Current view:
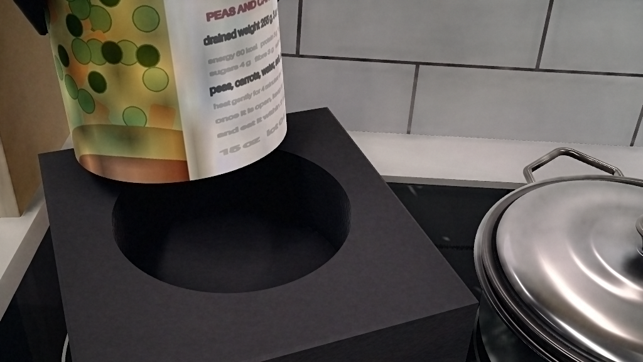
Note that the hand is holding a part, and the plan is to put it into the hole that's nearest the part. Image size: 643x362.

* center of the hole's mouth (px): (233, 209)
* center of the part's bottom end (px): (182, 135)
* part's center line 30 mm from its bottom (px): (168, 39)
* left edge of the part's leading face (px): (75, 146)
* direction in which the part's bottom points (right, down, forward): [0.05, 0.88, 0.46]
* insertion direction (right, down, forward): [-0.04, 0.81, 0.58]
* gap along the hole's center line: 7.7 mm
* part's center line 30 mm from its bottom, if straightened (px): (175, 44)
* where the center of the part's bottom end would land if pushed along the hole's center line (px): (184, 156)
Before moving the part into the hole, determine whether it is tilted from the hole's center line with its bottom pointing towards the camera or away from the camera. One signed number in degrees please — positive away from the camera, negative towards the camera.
-9
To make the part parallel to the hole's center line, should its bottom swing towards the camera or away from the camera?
away
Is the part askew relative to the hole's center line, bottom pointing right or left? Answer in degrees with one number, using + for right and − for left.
4
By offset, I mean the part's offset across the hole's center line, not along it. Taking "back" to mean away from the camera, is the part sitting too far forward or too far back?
too far back
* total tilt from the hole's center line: 10°
